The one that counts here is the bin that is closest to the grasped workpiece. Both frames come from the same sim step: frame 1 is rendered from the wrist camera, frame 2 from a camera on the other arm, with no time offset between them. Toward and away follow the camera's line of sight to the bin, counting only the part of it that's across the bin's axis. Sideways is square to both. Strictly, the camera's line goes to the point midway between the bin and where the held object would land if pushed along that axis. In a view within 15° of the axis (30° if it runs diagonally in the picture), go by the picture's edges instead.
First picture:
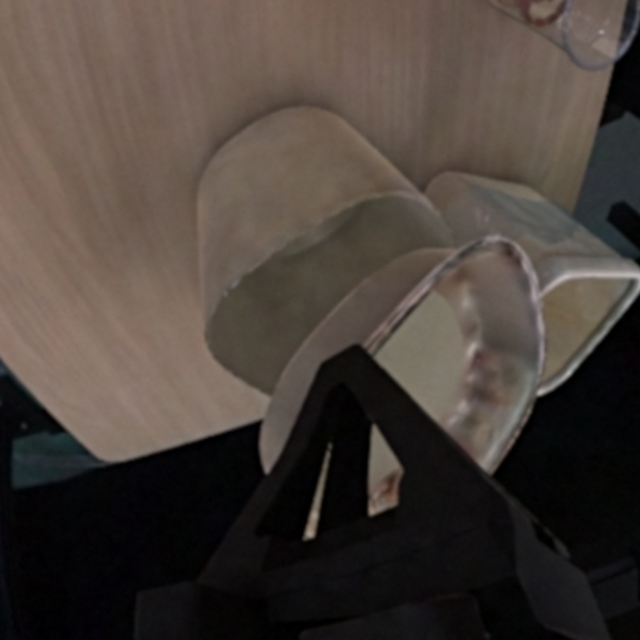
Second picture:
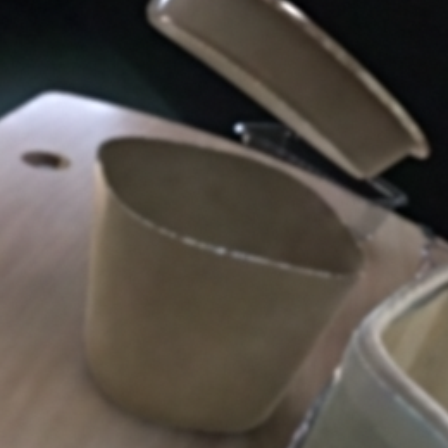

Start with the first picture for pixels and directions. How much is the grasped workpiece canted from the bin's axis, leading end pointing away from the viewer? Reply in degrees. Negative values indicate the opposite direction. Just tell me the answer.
11

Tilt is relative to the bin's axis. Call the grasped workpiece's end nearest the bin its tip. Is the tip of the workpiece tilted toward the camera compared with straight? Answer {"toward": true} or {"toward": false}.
{"toward": false}

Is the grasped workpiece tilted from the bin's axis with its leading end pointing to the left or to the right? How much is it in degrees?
Left, 24°

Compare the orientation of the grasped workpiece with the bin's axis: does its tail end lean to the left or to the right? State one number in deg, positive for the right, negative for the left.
24

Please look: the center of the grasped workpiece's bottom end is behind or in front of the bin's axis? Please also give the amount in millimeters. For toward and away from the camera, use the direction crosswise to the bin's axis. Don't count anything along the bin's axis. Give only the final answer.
In front, 13 mm

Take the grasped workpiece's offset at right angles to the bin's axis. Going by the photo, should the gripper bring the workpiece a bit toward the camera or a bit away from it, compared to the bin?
A bit away from the camera, 13 mm.
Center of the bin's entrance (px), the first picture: (351, 317)
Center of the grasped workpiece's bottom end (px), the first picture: (390, 394)
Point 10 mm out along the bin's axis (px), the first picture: (358, 331)
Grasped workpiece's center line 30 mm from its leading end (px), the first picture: (440, 425)
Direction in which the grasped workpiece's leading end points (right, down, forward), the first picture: [-0.69, -0.26, 0.68]
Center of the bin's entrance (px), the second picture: (233, 194)
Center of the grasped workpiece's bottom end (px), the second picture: (255, 91)
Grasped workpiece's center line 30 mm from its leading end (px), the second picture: (288, 51)
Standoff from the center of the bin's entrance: 58 mm
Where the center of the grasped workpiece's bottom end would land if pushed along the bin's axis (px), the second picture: (229, 185)
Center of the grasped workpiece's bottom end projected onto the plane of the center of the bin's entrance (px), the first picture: (343, 305)
